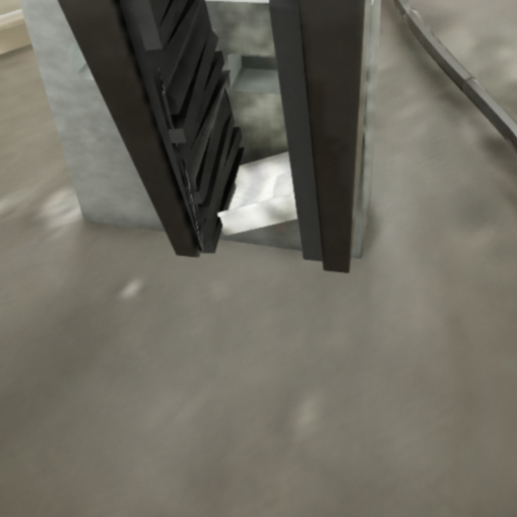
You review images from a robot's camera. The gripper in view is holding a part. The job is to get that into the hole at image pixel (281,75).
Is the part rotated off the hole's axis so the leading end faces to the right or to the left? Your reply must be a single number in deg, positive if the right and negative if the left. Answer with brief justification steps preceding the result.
Leading end at [277, 164]
10 mm back along its center line: [265, 204]
If it were straight, that would be at [263, 203]
The difference has a component of 2.1 px to the right
At about 6.45 px/mm, that's 2.1 / 6.45 = 0.3 mm
Its tail end leans asin(0.3 / 10) = 2° that way, so its leading end points to the left
Answer: -2

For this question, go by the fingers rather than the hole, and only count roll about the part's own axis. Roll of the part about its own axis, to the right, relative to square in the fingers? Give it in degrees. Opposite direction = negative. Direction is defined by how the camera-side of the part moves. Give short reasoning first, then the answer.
Across its leading end, its midline runs from [237, 175] to [320, 152]
Square in the fingers, that would run from [231, 160] to [324, 167]
So it's rolled about 23° to the left
Answer: -23

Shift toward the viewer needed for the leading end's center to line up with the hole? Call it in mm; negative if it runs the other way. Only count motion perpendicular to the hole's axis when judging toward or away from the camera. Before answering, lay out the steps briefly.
Leading end at [277, 164], hole at [281, 75]
Gap along the axis ≈ 9.2 mm
Pushed straight in, it lands at [288, 131]
Its miss has a component of 50.4 px away from the viewer
Scale that way ≈ 4.68 px/mm
Offset = 50.4 / 4.68 = 10.8 mm
Answer: 10.8

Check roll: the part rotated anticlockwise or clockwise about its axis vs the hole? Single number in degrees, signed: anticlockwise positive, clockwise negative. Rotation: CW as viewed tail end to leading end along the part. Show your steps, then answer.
Across its leading end, its midline runs from [237, 175] to [320, 152]
Matched to the hole, that would run from [231, 160] to [324, 168]
So it's rolled about 25° anticlockwise
Answer: 25
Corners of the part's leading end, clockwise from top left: [231, 165], [314, 141], [326, 162], [243, 184]
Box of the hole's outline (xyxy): [226, 53, 337, 98]
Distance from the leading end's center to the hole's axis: 11.6 mm
